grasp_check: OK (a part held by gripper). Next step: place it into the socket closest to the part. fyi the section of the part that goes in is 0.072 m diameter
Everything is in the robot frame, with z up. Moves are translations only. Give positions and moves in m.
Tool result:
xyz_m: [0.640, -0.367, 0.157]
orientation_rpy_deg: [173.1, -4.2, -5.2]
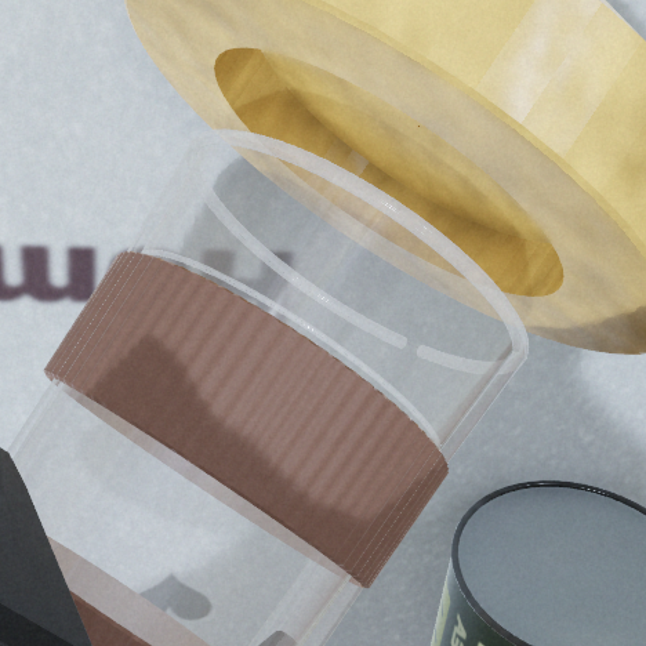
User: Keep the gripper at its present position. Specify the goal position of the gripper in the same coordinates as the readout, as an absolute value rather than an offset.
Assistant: [0.640, -0.367, 0.157]
